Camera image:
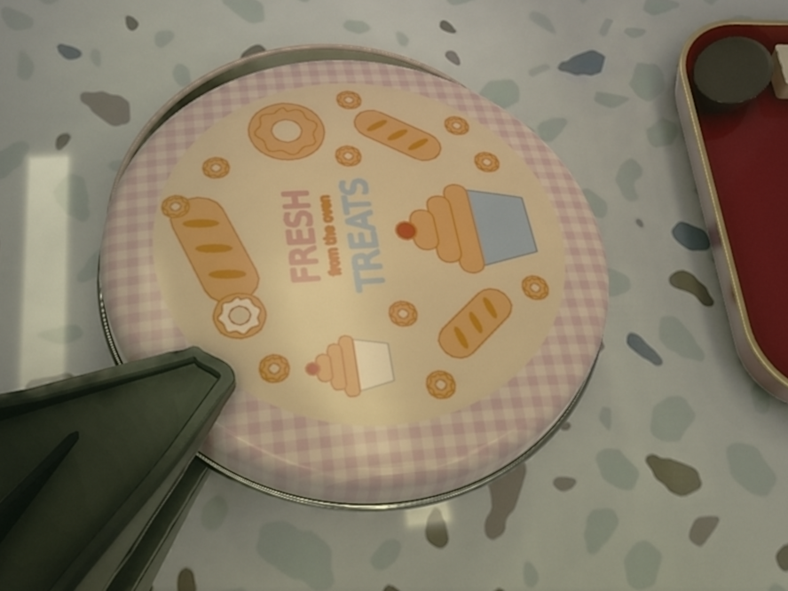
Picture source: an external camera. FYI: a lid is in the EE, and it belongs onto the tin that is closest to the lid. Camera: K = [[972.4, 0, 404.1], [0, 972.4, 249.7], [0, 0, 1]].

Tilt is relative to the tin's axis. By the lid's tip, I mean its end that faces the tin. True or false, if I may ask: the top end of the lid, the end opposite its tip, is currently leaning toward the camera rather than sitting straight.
False
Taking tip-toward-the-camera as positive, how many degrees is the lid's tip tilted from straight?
7 degrees
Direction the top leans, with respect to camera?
Away from the camera.
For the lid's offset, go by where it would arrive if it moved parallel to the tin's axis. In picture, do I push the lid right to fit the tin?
No
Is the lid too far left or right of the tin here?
right
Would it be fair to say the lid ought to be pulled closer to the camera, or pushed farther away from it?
pushed
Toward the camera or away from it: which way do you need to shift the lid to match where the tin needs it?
Away
